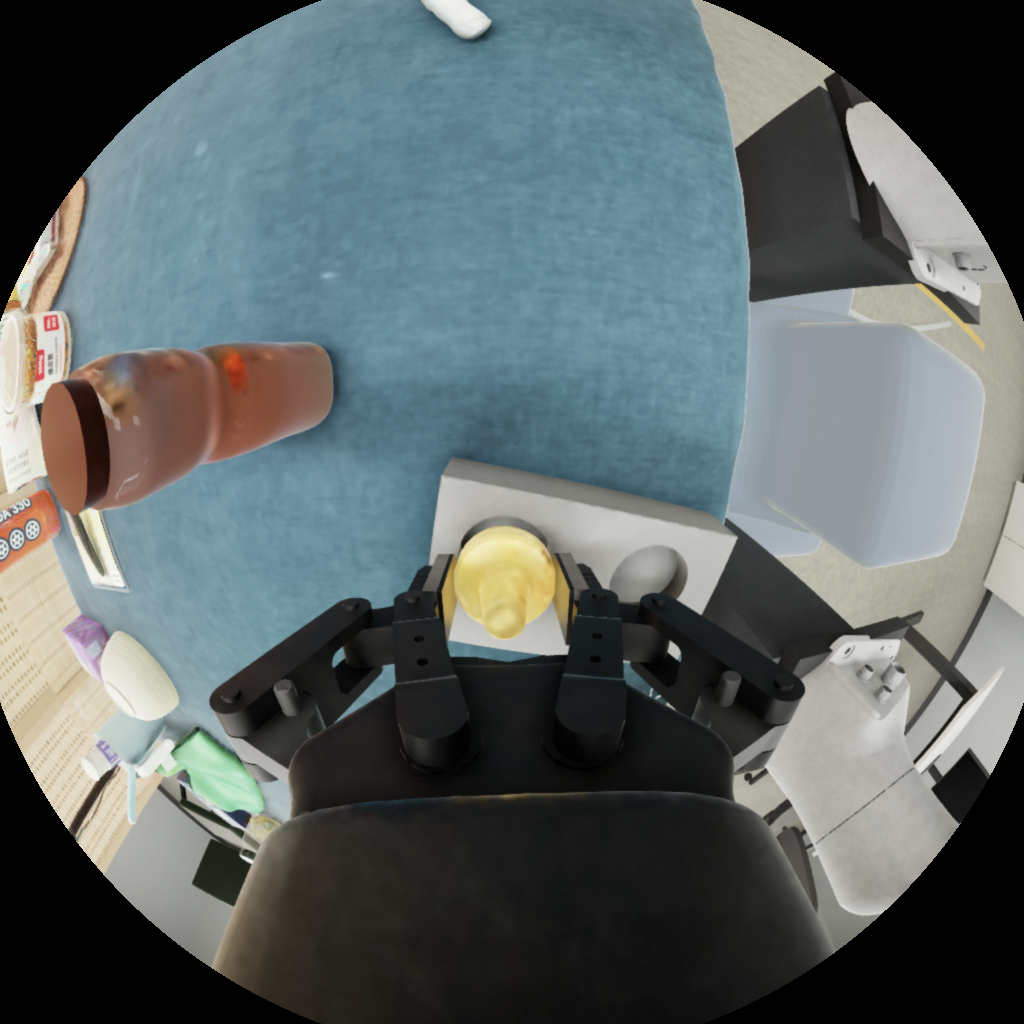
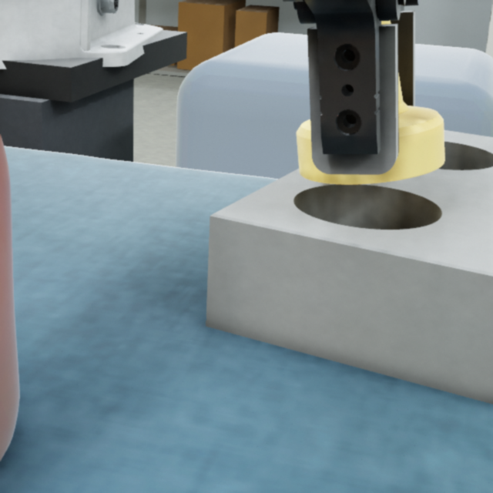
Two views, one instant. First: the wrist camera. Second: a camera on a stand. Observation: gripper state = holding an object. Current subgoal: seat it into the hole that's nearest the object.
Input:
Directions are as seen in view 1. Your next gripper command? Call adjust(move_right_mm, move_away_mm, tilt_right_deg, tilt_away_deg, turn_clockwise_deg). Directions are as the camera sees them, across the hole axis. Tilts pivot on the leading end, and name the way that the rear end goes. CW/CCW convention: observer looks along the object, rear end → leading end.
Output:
adjust(-0.4, -0.1, 0, 11, 0)
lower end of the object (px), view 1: (504, 572)
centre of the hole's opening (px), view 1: (503, 559)
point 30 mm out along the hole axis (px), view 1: (503, 596)
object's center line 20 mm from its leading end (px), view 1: (504, 589)
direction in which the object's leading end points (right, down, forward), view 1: [-0.02, -0.18, 0.98]
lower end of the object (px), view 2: (371, 167)
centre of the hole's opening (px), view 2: (367, 205)
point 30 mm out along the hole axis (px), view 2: (377, 104)
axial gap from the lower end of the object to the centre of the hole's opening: 11.3 mm
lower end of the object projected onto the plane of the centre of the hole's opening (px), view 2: (368, 205)
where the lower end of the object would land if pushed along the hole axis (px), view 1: (504, 559)

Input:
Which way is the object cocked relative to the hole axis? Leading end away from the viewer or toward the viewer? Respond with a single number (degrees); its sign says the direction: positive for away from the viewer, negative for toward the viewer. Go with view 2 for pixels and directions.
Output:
-2

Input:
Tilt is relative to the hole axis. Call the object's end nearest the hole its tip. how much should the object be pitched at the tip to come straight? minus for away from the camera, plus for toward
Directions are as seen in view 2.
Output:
-2°
